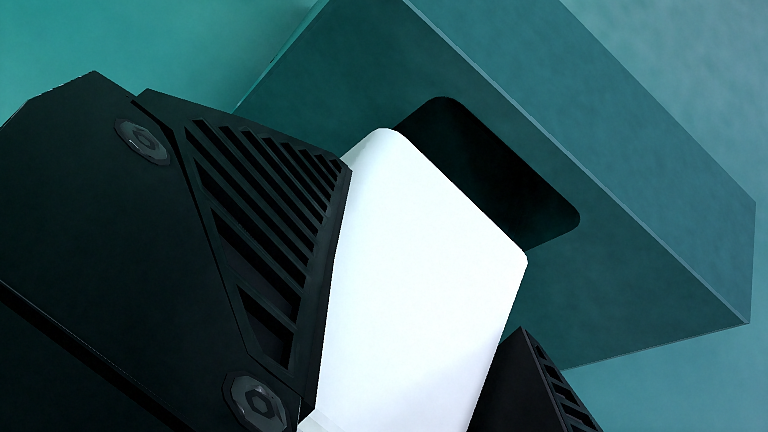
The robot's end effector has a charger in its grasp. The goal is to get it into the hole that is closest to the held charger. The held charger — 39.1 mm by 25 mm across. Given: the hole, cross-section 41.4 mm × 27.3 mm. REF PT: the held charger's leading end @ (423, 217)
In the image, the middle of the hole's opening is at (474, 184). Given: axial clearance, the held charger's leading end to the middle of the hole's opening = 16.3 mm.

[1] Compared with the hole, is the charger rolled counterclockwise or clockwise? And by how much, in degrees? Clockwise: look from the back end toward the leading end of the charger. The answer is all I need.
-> 0°

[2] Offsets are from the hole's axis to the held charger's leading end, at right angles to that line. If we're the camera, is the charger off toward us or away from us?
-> toward us

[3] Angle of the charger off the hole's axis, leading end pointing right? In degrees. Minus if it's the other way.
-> 3

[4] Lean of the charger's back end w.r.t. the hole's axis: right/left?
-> Left

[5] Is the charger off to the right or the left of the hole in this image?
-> The left

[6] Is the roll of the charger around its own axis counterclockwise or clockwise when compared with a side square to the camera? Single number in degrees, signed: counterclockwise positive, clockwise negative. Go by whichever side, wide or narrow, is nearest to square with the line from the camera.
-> -21

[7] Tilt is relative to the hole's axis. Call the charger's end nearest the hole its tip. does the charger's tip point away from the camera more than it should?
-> yes

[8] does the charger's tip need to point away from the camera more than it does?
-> no
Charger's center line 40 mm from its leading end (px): (333, 384)
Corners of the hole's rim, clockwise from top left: (365, 150), (444, 87), (590, 222), (498, 263)
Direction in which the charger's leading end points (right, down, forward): [0.39, -0.65, 0.66]
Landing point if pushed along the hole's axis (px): (449, 161)
